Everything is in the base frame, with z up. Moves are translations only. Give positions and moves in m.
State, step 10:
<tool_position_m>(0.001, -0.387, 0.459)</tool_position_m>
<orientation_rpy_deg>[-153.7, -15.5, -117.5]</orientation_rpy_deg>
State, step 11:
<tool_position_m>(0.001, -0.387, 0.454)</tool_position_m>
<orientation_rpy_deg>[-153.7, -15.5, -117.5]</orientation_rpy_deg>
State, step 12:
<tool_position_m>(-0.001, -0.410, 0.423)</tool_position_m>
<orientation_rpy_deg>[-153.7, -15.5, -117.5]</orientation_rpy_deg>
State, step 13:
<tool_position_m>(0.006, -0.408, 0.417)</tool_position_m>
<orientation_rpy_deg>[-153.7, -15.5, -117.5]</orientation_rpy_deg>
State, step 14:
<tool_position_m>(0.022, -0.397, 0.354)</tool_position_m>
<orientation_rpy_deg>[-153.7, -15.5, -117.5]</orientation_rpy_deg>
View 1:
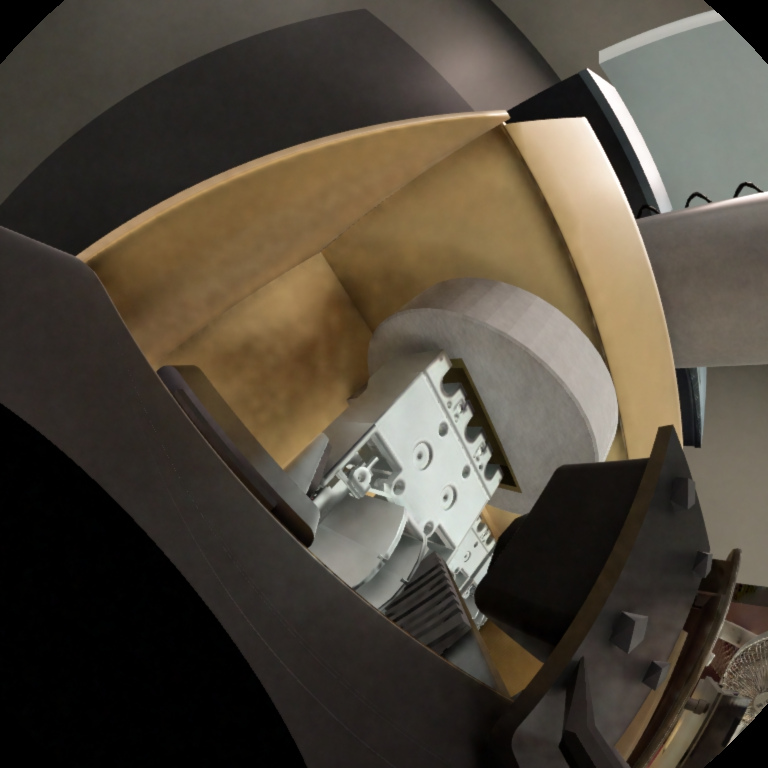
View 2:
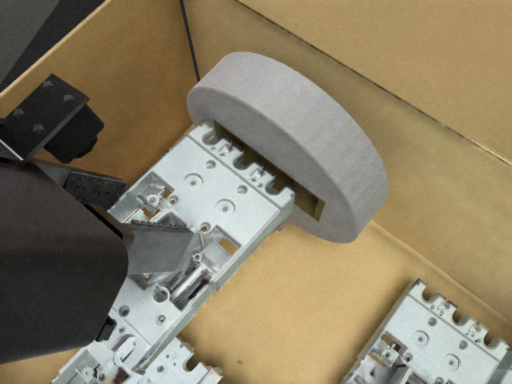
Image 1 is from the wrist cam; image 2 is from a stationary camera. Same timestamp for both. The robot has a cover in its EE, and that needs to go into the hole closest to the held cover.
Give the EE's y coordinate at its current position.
-0.397
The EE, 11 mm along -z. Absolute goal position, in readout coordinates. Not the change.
(0.022, -0.397, 0.343)
